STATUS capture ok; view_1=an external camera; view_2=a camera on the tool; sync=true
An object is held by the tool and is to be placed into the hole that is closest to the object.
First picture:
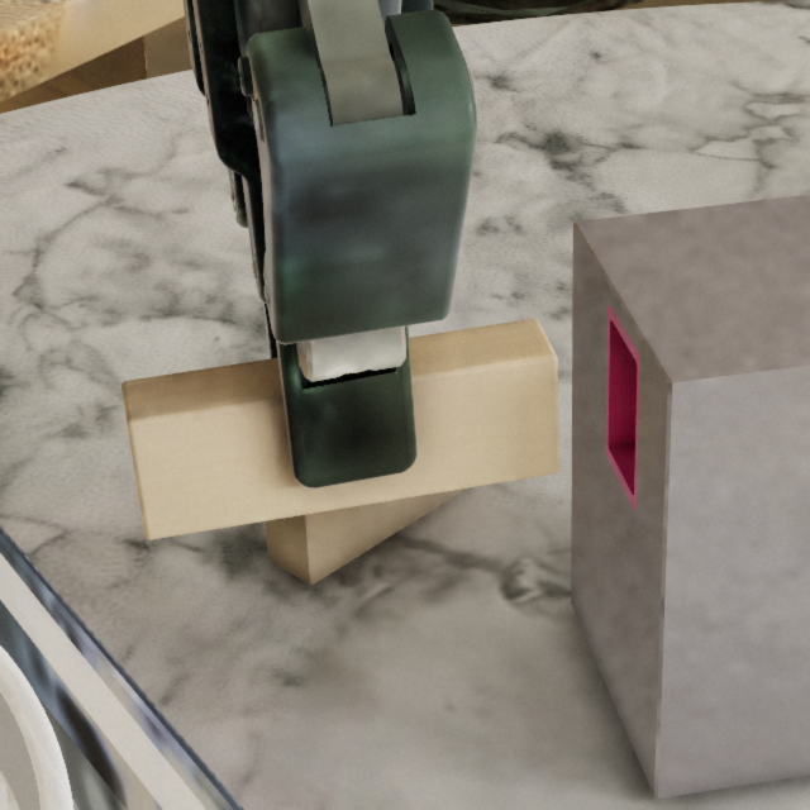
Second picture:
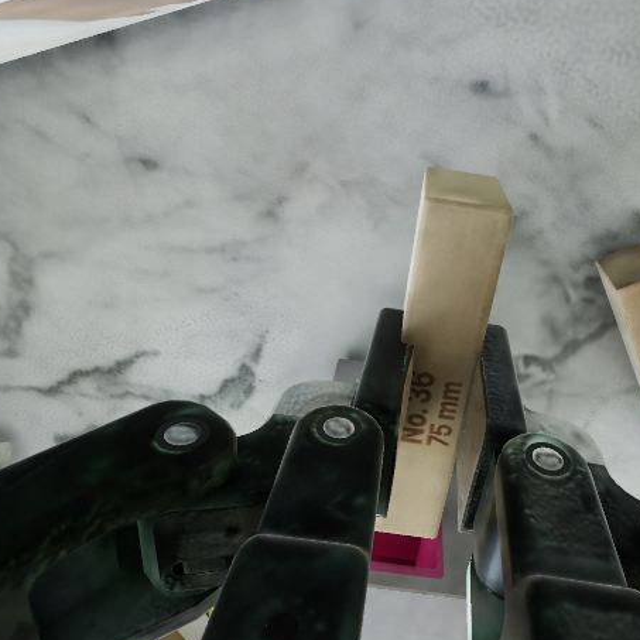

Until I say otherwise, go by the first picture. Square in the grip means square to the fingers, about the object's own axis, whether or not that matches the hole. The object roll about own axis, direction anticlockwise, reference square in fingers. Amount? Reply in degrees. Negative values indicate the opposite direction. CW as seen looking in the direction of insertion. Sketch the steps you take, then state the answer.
Across its leading end, its midline runs from (547, 335) to (551, 453)
Square in the fingers, that would run from (548, 335) to (550, 452)
So it's rolled about 1° anticlockwise
Final answer: 1
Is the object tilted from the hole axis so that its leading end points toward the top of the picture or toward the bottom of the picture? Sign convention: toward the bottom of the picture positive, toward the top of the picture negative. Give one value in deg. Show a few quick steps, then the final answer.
Leading end at (549, 395)
50 mm back along its center line: (273, 438)
If it were straight, that would be at (272, 430)
The difference has a component of 8.6 px toward the bottom of the picture
At about 5.69 px/mm, that's 8.6 / 5.69 = 1.5 mm
Its tail end leans asin(1.5 / 50) = 2° that way, so its leading end points toward the top of the picture
Final answer: -2
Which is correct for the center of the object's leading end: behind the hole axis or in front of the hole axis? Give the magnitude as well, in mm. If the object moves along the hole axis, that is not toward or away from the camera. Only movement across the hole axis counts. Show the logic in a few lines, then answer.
The first picture: leading end at (549, 395), hole at (622, 407)
The second picture: leading end at (406, 494), hole at (402, 517)
Let g be the gap along the axis, d the offset away from the first picture's camera, and s the offset downward in the first picture
s ≈ -3.8 mm
In the first picture it looks 12.5 mm out along the axis: 0.97 g + 0.24 d = 12.5
In the second picture it looks -0.4 mm across the axis (right is positive): 0.77 d - 0.63 s = -0.4
Solving: g = 13.8 mm, d = -3.6 mm
Final answer: 3.6 mm in front
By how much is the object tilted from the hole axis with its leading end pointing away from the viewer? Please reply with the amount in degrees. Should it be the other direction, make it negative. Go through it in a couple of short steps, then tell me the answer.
If it were straight, the object would be seen about 78° from end-on
It's seen about 78° from end-on
Its tail end leans 78 - 78 = 0°
Final answer: 0
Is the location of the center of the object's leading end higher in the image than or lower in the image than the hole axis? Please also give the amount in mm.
3.8 mm higher
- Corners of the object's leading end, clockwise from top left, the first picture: (537, 315), (558, 355), (561, 474), (541, 432)
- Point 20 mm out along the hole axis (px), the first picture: (514, 421)
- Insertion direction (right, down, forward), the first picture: [0.98, -0.12, 0.14]
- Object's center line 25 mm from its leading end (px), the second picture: (422, 411)
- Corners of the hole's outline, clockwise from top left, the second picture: (373, 473), (435, 482), (437, 569), (363, 560)
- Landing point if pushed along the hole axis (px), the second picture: (397, 533)
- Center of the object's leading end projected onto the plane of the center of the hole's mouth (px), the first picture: (624, 385)
